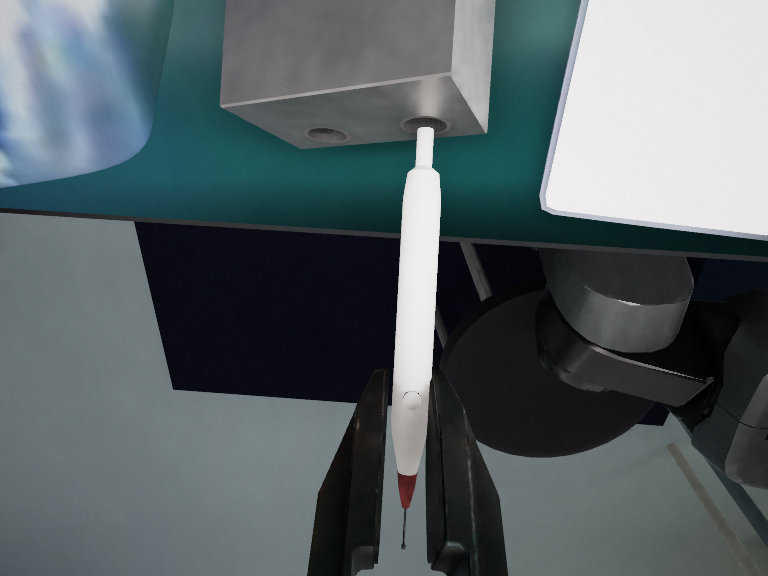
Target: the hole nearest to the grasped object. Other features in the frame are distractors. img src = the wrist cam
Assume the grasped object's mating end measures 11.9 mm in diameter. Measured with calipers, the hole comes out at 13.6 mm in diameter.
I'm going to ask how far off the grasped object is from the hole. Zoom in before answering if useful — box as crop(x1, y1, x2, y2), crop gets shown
crop(330, 90, 490, 250)
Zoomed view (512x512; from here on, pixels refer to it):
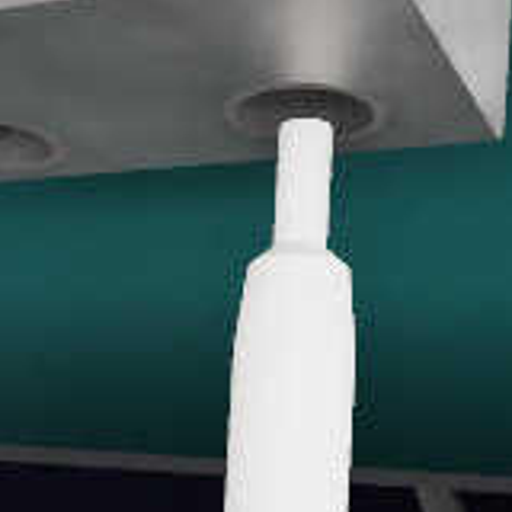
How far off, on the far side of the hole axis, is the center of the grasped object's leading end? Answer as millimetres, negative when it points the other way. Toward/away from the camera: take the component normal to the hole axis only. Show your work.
Leading end at (306, 127), hole at (304, 114)
Gap along the axis ≈ 0.6 mm
Pushed straight in, it lands at (306, 122)
Its miss has a component of 7.6 px to the far side
Scale that way ≈ 3.65 px/mm
Offset = 7.6 / 3.65 = 2.1 mm
Answer: 2.1
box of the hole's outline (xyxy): [234, 88, 374, 138]
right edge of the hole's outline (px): (375, 117)
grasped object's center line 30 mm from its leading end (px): (289, 429)
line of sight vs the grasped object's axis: 70°
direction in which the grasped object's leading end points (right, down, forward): [0.06, -1.00, 0.01]
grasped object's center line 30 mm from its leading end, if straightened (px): (287, 430)
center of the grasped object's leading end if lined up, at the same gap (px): (304, 120)
